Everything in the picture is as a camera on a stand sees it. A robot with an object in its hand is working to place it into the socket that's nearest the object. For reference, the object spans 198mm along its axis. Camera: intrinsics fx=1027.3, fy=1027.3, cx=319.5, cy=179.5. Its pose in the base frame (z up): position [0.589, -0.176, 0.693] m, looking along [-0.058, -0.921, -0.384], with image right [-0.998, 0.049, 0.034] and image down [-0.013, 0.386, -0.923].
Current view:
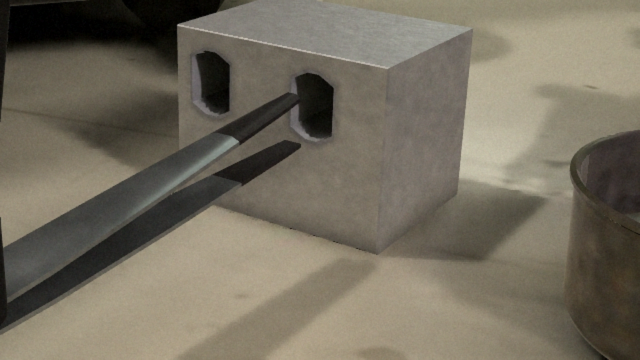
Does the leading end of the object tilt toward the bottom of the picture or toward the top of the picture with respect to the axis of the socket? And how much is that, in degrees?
Up, 3°
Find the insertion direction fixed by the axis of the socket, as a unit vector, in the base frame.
[-0.57, -0.82, 0.00]
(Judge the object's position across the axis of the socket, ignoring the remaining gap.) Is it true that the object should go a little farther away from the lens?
Yes
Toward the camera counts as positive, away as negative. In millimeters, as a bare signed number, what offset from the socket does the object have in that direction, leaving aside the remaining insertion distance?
2.5
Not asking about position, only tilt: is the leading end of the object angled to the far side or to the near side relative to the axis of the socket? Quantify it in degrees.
Near side, 2°
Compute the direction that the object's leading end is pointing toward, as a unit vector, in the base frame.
[-0.57, -0.82, 0.06]
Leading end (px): (292, 121)
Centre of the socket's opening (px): (311, 107)
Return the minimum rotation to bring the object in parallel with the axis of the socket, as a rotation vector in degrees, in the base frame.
[3, -2, 0]
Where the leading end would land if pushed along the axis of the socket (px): (319, 107)
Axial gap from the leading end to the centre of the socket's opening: 13.9 mm
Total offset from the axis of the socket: 2.7 mm
